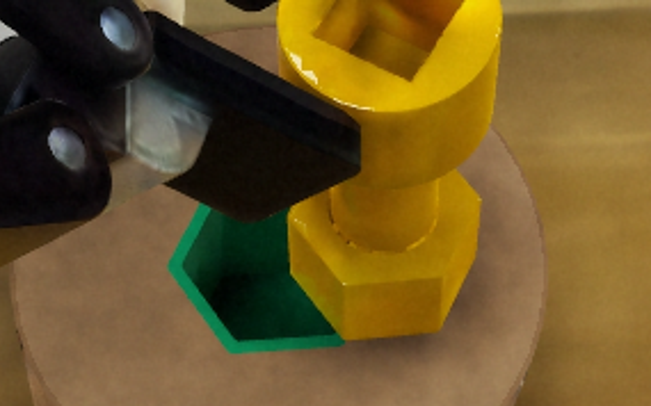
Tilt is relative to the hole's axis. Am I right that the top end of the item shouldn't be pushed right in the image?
No
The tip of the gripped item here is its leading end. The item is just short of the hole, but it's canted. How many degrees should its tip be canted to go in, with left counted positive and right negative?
+4°
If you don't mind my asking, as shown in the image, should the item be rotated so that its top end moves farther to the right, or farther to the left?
Its top end should move 4° farther to the right.
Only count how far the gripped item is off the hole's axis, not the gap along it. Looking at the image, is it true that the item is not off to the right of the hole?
No
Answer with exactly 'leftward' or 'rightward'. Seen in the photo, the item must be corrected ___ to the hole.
leftward
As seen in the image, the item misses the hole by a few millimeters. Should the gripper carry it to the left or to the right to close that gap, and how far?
To the left, 16.1 mm
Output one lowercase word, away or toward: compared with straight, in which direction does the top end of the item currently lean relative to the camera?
away
